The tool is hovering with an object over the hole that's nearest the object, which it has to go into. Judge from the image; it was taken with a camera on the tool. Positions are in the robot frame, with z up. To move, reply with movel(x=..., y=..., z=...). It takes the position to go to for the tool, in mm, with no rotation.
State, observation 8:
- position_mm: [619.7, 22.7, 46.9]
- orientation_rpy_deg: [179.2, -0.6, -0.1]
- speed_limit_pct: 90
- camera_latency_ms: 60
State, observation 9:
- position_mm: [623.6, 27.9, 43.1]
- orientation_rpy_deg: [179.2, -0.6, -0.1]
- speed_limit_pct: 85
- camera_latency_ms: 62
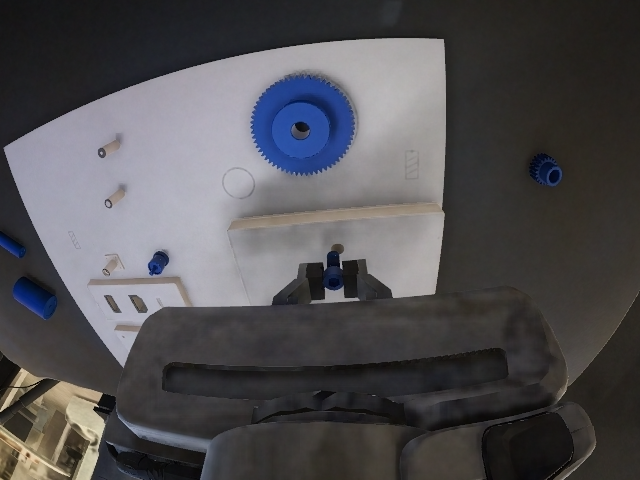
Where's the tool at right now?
[623.6, 27.9, 43.1]
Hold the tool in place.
movel(x=623.6, y=27.9, z=43.1)
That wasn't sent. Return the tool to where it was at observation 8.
movel(x=619.7, y=22.7, z=46.9)
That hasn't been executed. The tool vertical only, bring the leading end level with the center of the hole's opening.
movel(x=623.6, y=27.9, z=33.4)
